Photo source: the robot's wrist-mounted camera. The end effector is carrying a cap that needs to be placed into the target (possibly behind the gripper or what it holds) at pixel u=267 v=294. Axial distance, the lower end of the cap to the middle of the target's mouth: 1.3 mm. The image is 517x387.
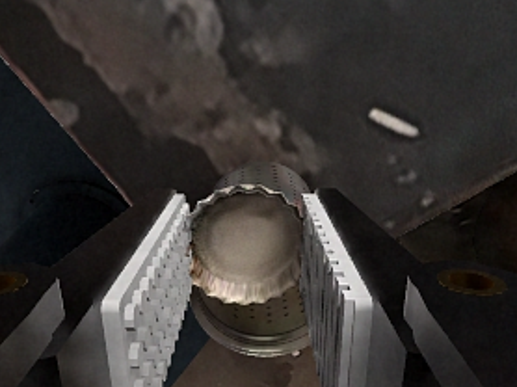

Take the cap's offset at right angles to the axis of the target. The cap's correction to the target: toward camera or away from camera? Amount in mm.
Away from camera, 16 mm.

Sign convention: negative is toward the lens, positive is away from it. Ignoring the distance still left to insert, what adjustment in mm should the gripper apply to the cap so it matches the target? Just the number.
16

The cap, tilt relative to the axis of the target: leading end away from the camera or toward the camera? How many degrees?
toward, 5 deg

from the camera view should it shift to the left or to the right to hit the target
to the right

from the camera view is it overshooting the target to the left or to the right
to the left
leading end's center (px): (246, 236)
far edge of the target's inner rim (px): (270, 354)
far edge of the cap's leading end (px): (249, 283)
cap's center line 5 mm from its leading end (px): (245, 248)
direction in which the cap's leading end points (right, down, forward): [-0.03, -0.57, 0.82]
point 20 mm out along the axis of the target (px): (272, 346)
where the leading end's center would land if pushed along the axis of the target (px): (246, 233)
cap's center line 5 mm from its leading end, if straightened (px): (246, 246)
